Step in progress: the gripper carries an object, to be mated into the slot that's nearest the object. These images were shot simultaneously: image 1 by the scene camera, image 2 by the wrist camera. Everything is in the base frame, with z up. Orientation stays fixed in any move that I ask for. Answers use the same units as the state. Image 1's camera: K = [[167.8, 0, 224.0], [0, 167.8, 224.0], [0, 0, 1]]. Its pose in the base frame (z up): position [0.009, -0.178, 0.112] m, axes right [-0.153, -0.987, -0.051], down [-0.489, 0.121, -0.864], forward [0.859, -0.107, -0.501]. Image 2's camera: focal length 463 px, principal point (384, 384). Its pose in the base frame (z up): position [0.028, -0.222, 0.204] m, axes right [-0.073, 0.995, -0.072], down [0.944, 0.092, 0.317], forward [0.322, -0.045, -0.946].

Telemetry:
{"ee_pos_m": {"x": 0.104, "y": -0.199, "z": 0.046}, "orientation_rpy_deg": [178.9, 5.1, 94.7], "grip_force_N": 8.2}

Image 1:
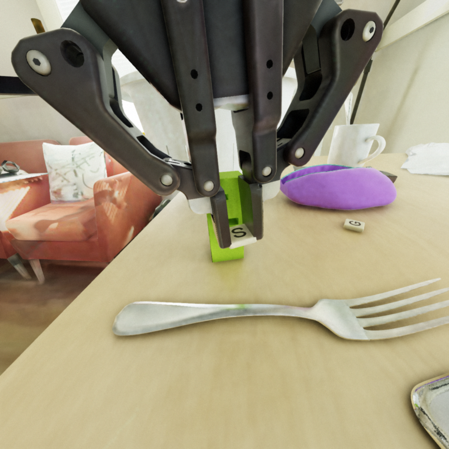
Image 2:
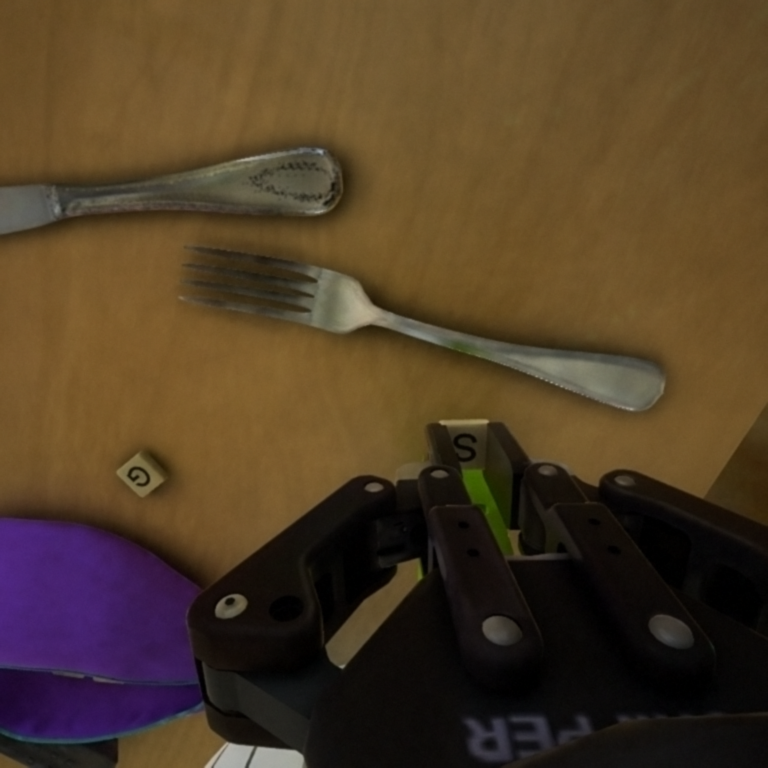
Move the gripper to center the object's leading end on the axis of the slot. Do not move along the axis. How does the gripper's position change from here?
{"x": 0.000, "y": 0.003, "z": -0.006}

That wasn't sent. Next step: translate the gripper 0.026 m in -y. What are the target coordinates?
{"x": 0.104, "y": -0.225, "z": 0.046}
